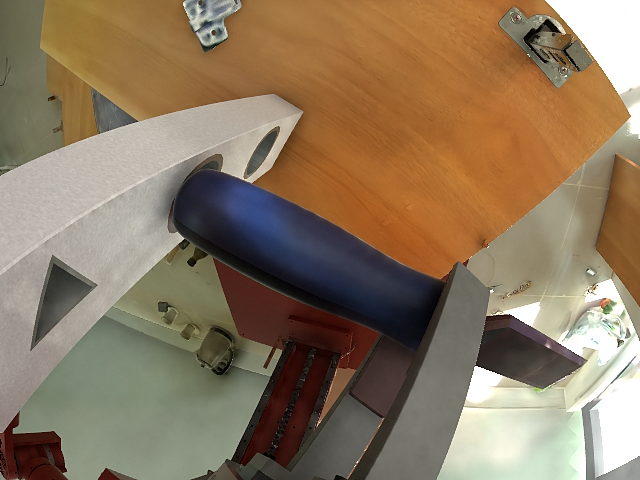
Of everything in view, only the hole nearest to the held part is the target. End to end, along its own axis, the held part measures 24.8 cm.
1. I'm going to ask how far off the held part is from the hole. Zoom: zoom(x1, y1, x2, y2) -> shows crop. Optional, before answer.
zoom(30, 50, 410, 430)
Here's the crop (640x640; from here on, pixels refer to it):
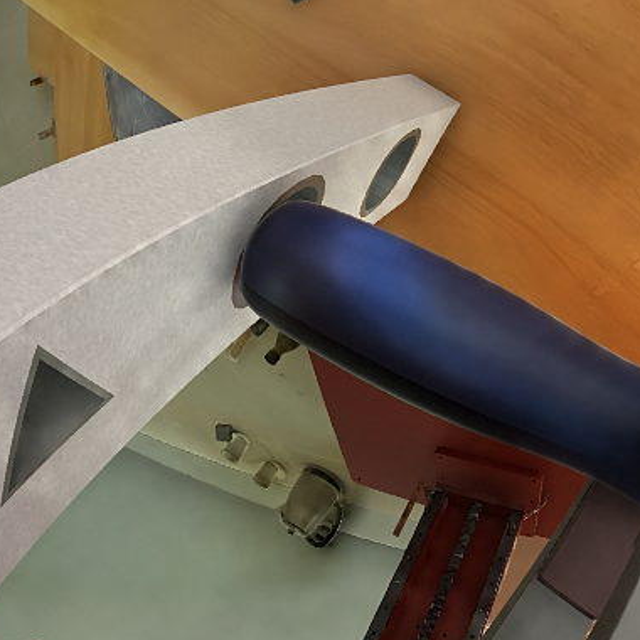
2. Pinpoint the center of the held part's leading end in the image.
(255, 243)
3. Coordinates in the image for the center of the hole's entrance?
(279, 242)
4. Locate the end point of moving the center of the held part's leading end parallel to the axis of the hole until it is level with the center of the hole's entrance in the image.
(250, 240)
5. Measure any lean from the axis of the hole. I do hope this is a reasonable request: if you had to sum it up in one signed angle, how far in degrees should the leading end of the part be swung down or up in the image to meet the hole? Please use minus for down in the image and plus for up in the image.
+7°
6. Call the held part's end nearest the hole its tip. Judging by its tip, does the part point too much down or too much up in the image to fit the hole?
down
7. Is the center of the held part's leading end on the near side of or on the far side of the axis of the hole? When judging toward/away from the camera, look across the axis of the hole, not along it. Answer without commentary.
Near side
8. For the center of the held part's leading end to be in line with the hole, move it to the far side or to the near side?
Far side
